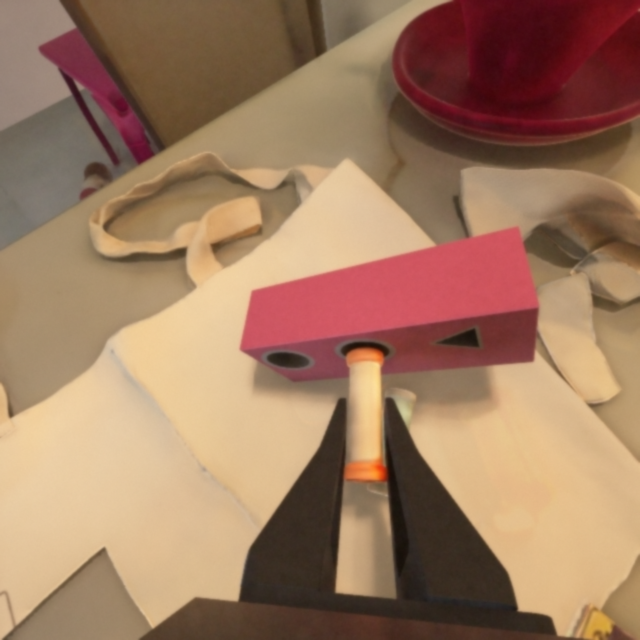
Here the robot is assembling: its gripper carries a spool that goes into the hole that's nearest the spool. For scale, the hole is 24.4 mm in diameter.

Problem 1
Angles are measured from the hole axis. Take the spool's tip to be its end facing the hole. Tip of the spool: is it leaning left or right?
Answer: Left.
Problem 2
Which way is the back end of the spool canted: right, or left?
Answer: It's canted right.
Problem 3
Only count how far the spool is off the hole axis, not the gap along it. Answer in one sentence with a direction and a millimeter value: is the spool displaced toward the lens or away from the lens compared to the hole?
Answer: It is displaced 2.1 mm away from the lens.
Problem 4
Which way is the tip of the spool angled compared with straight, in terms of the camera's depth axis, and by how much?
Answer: Away from the camera, 2°
